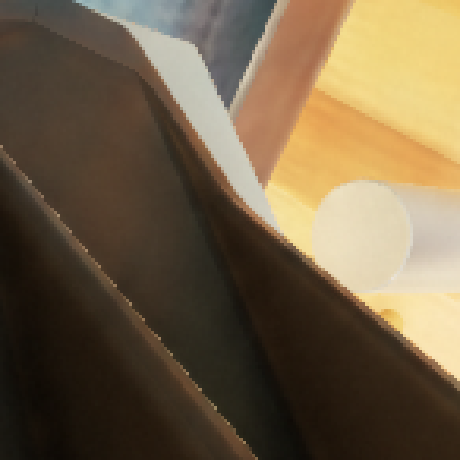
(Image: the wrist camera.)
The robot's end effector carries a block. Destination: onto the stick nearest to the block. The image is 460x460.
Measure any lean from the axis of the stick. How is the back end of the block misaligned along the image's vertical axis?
Tilted up

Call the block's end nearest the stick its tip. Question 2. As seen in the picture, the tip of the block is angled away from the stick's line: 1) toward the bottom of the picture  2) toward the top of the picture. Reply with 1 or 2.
1

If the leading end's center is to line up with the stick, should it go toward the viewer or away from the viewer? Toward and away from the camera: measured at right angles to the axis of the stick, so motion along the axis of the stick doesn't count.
Toward

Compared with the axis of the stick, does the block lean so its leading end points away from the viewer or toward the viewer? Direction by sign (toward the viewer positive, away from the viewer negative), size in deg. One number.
-1

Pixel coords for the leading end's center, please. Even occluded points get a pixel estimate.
[150, 222]

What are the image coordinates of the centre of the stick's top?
[358, 235]

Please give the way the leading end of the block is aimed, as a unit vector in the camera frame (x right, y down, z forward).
[0.73, 0.10, 0.67]

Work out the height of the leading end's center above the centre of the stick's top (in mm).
36 mm

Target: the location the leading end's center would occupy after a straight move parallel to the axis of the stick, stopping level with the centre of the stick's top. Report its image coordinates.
[338, 234]

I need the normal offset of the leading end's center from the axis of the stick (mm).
3 mm

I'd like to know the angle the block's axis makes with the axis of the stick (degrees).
4°
